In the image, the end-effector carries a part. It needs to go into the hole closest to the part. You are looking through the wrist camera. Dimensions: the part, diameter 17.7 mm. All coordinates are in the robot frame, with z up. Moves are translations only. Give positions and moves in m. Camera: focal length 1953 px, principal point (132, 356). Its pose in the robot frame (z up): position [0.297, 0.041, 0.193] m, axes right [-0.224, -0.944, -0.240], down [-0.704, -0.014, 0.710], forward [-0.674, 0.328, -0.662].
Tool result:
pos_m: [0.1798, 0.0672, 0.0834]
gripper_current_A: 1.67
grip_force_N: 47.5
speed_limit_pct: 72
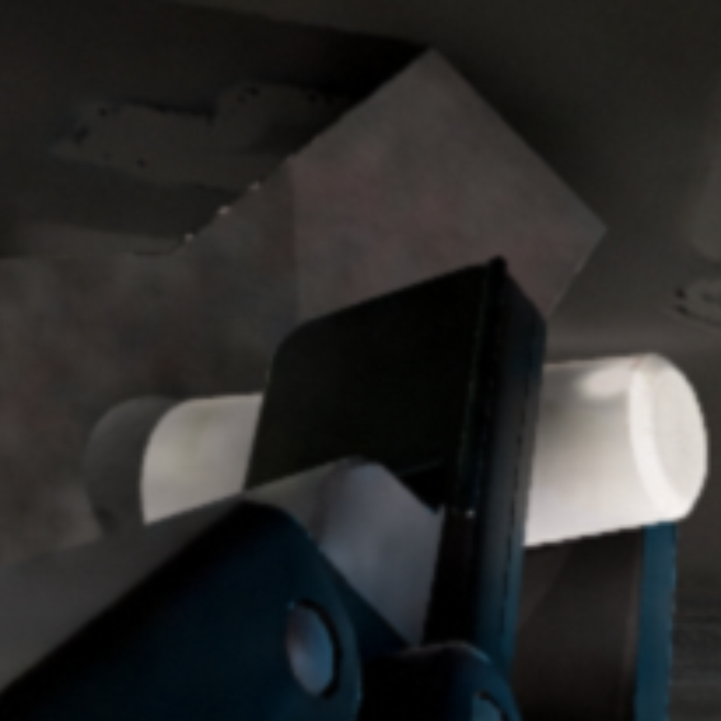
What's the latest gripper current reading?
1.67 A
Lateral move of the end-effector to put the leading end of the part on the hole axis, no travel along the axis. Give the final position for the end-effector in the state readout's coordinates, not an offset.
[0.1798, 0.0672, 0.0805]
